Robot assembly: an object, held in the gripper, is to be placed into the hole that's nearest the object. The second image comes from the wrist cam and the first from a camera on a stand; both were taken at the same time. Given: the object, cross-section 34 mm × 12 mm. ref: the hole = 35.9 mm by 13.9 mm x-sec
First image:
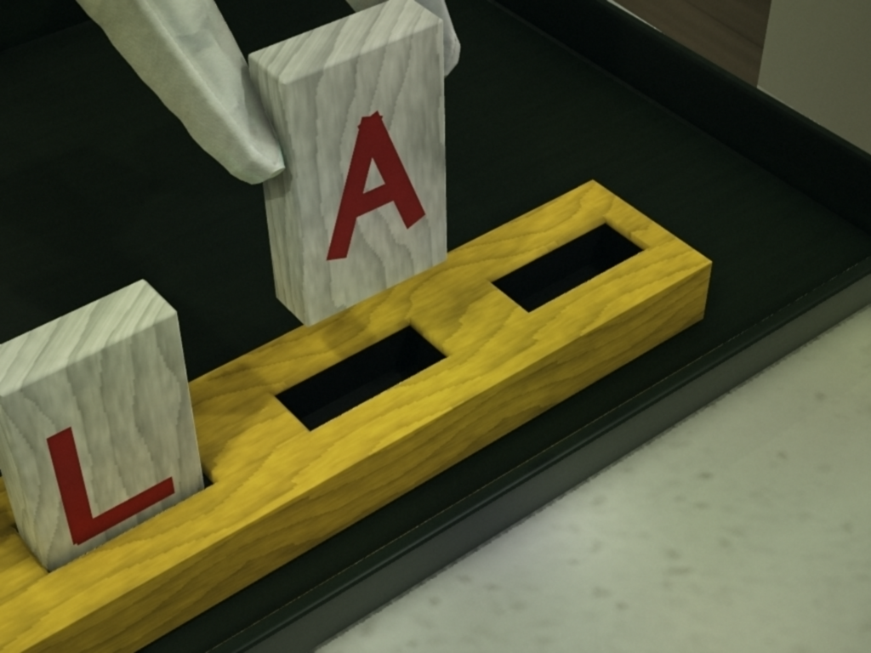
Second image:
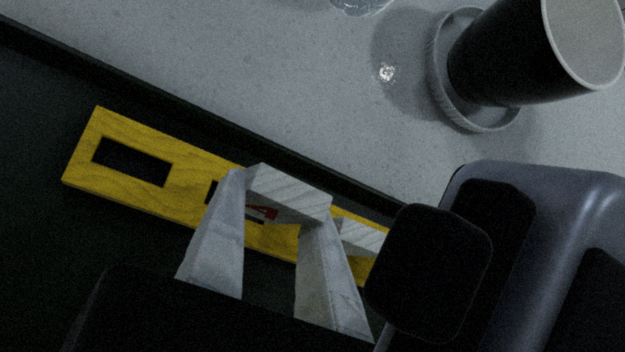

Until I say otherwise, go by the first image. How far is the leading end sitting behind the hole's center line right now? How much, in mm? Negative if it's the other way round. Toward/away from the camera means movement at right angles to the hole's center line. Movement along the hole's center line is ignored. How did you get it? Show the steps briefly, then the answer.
The first image: leading end at [363, 279], hole at [361, 372]
The second image: leading end at [247, 201], hole at [238, 203]
Let g be the gap along the axis, d the offset away from the first image's camera, and s the offset to the right in the first image
s ≈ 1.1 mm
In the first image it looks 18.4 mm out along the axis: 0.72 g + 0.69 d = 18.4
In the second image it looks 4.1 mm out along the axis: 0.3 g - 0.88 d - 0.38 s = 4.1
Solving: g = 23.0 mm, d = 2.7 mm
So: +2.7
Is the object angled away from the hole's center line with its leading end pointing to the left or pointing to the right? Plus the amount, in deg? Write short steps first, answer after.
Leading end at [363, 279]
50 mm back along its center line: [348, 64]
If it were straight, that would be at [353, 64]
The difference has a component of 4.8 px to the left
At about 5.65 px/mm, that's 4.8 / 5.65 = 0.8 mm
Its tail end leans asin(0.8 / 50) = 1° that way, so its leading end points to the right
So: 1 deg right
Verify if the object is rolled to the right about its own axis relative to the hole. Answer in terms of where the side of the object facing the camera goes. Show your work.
Across its leading end, its midline runs from [290, 314] to [431, 247]
Matched to the hole, that would run from [292, 315] to [430, 245]
So it's rolled about 2° to the left
So: no
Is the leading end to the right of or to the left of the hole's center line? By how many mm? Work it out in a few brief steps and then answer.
Leading end at [363, 279], hole at [361, 372]
Gap along the axis ≈ 22.9 mm
Pushed straight in, it lands at [366, 363]
Its miss has a component of 5.5 px to the right
Scale that way ≈ 4.78 px/mm
Offset = 5.5 / 4.78 = 1.2 mm
So: 1.2 mm right
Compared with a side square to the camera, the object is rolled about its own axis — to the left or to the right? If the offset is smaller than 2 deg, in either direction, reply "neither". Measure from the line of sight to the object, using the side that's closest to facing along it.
right
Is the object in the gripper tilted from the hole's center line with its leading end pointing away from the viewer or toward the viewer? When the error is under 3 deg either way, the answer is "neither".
neither
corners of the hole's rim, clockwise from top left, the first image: [269, 391], [409, 318], [450, 354], [309, 430]
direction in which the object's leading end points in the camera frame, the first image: [0.02, 0.74, 0.67]
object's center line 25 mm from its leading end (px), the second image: [265, 198]
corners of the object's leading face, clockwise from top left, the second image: [220, 176], [280, 203], [272, 224], [211, 199]
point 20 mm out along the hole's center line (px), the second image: [250, 200]
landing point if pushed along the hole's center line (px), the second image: [233, 204]
